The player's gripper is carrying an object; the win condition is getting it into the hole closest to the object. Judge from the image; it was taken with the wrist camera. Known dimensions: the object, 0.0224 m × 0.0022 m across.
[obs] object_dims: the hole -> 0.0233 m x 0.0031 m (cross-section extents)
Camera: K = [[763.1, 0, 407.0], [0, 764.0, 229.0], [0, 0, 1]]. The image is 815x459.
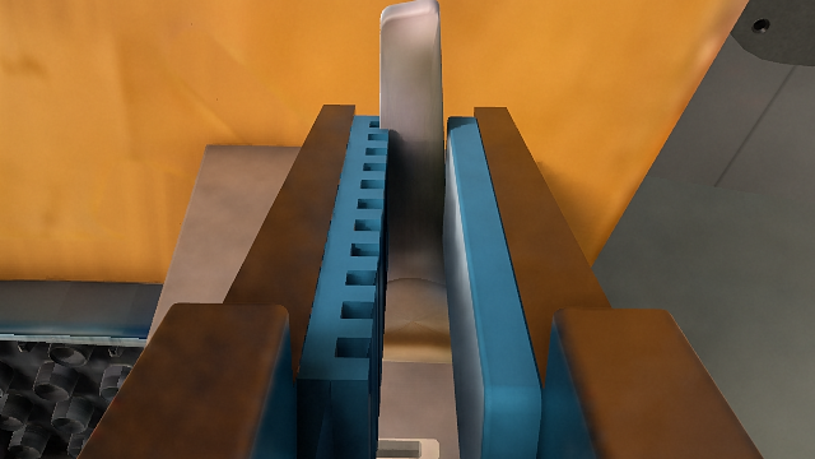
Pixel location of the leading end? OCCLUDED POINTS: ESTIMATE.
(414, 358)
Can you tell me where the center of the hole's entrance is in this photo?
(350, 448)
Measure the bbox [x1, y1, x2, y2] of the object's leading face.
[342, 351, 487, 366]
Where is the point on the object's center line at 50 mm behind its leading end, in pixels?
(417, 90)
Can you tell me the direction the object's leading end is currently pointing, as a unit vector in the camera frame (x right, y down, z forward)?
[0.00, 0.66, 0.75]
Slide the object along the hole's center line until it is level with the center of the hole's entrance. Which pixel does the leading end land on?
(412, 422)
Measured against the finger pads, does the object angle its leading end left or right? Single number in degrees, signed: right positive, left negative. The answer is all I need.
1
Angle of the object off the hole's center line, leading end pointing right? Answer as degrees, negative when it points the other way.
1
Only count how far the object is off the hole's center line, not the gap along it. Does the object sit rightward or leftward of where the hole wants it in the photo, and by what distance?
Rightward, 10.3 mm
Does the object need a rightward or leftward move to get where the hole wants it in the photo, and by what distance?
Leftward, 10.3 mm
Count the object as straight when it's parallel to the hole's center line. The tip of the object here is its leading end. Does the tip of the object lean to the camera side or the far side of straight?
It leans to the far side, by 2°.
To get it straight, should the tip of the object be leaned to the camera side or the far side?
Lean it 2° to the camera side.
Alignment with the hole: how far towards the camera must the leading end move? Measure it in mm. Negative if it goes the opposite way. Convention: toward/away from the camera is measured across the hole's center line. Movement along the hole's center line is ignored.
4.3
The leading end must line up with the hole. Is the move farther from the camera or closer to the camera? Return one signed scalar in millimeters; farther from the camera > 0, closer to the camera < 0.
-4.3
